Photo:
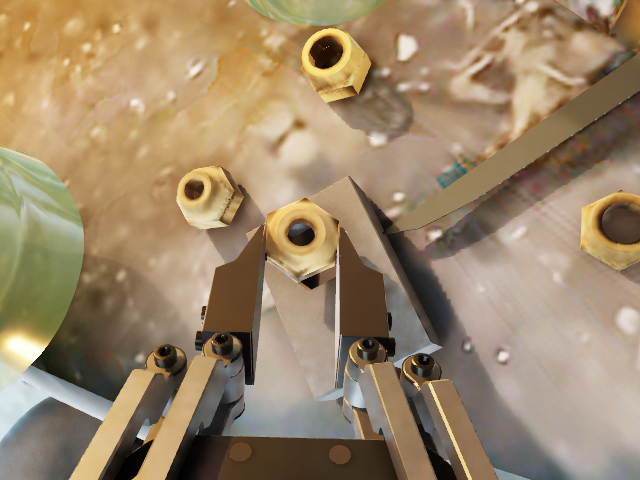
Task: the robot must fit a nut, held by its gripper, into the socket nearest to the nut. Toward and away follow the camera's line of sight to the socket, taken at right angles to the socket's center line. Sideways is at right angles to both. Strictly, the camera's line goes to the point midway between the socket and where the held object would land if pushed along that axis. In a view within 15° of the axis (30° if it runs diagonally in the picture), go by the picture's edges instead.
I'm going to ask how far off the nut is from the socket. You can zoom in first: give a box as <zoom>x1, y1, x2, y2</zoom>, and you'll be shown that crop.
<zoom>210, 200, 380, 370</zoom>
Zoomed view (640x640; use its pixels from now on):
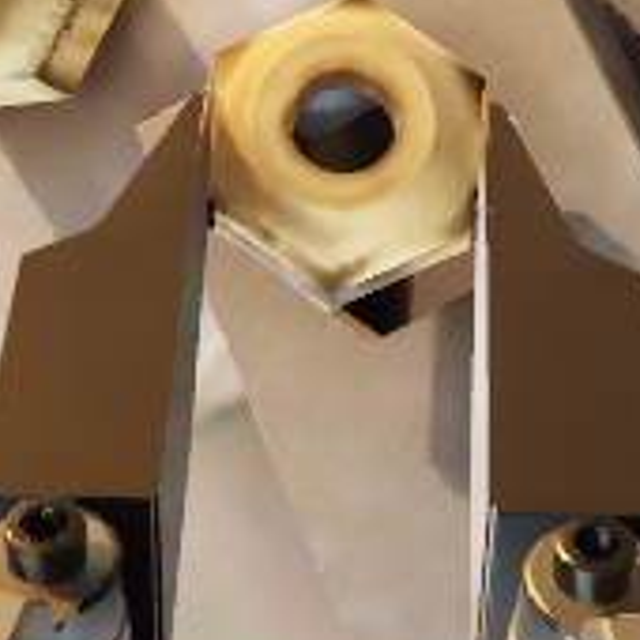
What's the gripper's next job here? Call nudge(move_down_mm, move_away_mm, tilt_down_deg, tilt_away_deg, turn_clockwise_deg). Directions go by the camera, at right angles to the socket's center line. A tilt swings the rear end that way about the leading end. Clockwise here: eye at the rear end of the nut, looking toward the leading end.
nudge(0.1, -0.5, 10, 18, 0)
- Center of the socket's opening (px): (386, 192)
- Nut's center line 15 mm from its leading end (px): (343, 129)
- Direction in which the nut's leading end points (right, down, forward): [-0.03, 0.21, 0.98]
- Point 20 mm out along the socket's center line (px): (311, 147)
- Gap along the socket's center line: 11.1 mm
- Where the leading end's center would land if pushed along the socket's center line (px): (383, 188)
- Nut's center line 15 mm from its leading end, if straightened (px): (282, 128)
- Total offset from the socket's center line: 0.5 mm
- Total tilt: 21°
